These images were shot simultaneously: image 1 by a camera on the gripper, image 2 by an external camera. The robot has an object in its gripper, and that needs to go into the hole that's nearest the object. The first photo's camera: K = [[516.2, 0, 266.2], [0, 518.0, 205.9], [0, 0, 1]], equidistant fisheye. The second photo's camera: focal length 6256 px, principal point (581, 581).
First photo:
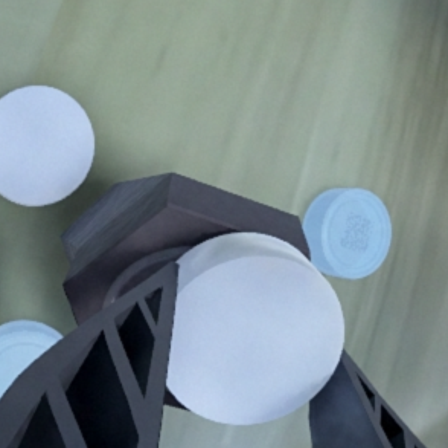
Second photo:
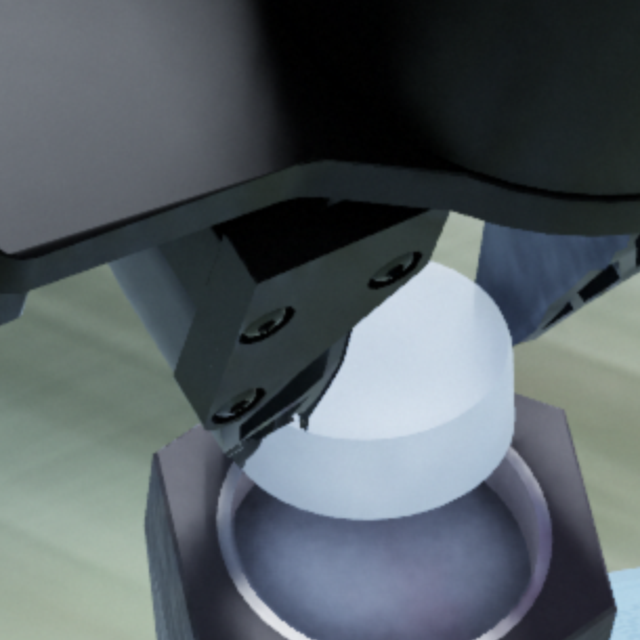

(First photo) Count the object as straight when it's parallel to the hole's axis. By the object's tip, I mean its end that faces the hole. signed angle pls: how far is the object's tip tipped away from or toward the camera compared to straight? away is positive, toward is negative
+12°
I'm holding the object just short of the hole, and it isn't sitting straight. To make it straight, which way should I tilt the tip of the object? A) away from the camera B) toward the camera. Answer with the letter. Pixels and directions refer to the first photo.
B
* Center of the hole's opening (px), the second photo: (385, 528)
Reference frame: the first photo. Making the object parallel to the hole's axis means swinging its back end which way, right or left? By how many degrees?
8° left
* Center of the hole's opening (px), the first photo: (195, 329)
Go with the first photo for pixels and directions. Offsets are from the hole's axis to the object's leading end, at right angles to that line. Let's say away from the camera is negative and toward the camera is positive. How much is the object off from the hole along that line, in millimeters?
+6.8 mm
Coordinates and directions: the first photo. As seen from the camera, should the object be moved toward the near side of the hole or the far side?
far
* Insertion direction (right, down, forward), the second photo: [-0.13, 0.55, 0.82]
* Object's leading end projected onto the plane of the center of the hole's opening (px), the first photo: (239, 300)
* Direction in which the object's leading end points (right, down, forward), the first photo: [-0.23, -0.22, 0.95]
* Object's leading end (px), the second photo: (370, 423)
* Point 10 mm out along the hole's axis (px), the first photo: (195, 363)
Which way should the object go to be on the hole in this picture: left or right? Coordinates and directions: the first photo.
left
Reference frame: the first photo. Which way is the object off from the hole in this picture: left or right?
right
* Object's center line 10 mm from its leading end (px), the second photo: (368, 357)
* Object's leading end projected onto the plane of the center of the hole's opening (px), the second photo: (366, 449)
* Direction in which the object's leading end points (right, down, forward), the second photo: [0.00, 0.72, 0.69]
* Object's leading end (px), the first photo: (240, 317)
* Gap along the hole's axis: 5.1 mm
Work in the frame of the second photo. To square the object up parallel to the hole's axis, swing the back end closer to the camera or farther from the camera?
Closer
